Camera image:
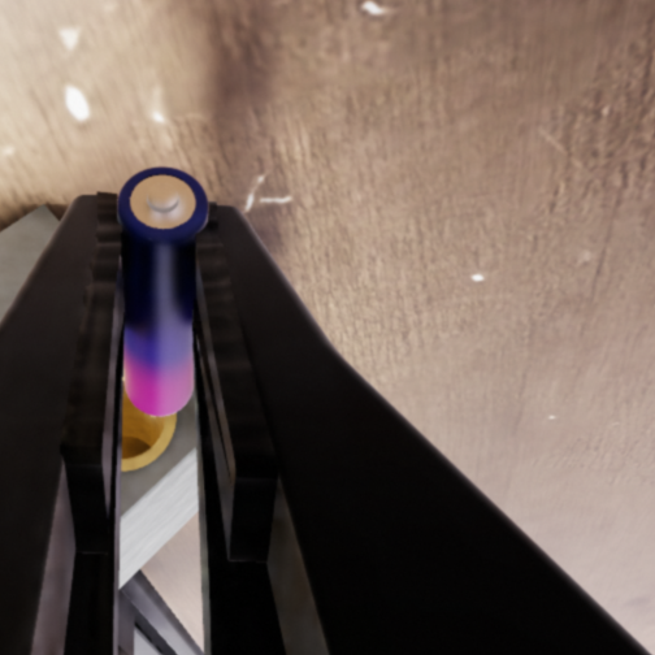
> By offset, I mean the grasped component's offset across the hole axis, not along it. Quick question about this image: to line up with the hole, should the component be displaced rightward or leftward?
It should be displaced leftward.
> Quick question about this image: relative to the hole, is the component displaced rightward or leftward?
It's displaced rightward.
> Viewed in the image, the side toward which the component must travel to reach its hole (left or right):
Left
